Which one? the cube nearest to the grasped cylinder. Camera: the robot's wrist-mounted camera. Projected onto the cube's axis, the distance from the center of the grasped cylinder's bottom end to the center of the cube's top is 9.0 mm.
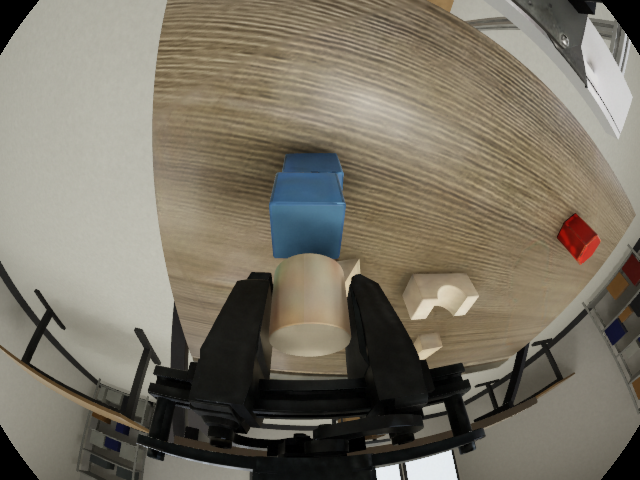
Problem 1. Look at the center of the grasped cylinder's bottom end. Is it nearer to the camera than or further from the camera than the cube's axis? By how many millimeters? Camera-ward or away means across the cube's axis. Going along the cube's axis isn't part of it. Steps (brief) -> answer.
Leading end at (309, 276), cube at (306, 233)
Gap along the axis ≈ 9.0 mm
Pushed straight on, it lands at (308, 261)
Its miss has a component of 28.1 px further from the camera
Scale that way ≈ 1.81 px/mm
Offset = 28.1 / 1.81 = 15.5 mm
Answer: further, 15.5 mm
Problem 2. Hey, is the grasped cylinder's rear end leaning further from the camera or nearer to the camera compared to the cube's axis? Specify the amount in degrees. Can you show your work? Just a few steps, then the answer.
If it were straight, the grasped cylinder would be seen about 47° from end-on
It's seen about 51° from end-on
Its rear end leans 51 - 47 = 4° further from the camera, so its leading end points nearer to the camera
Answer: further, 4°
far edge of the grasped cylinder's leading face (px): (309, 295)
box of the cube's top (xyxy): [268, 202, 347, 260]
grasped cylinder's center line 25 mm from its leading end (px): (309, 330)
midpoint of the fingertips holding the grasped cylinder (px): (309, 296)
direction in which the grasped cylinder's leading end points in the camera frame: [-0.04, -0.69, 0.73]
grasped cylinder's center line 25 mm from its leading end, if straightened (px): (310, 327)
